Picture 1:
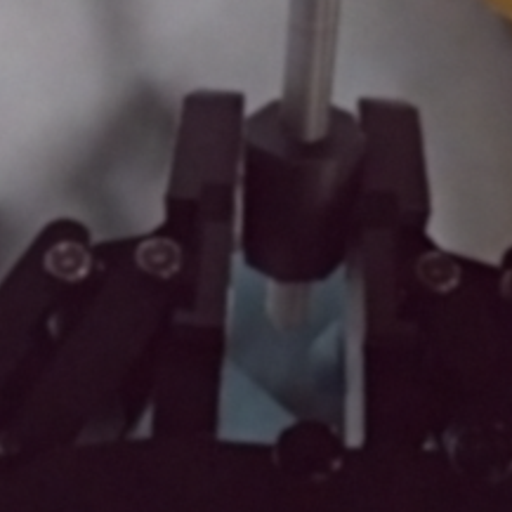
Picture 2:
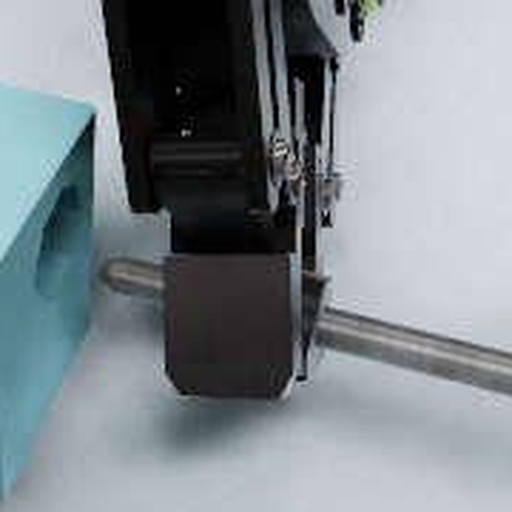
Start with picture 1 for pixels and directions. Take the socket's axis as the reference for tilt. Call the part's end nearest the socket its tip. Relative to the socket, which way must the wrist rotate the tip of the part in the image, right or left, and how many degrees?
Right, 8 degrees
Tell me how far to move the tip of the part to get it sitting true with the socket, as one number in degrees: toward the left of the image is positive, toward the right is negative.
-8°
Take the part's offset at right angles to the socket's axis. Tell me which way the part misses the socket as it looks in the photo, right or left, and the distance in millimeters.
Left, 11.7 millimeters
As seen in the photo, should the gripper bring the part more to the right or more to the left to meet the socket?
It should bring it more to the right.
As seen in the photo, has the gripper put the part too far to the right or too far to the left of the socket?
It has put it too far to the left.
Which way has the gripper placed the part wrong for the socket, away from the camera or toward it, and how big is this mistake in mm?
Away from the camera, 3.6 mm.
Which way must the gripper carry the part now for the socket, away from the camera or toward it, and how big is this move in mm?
Toward the camera, 3.6 mm.
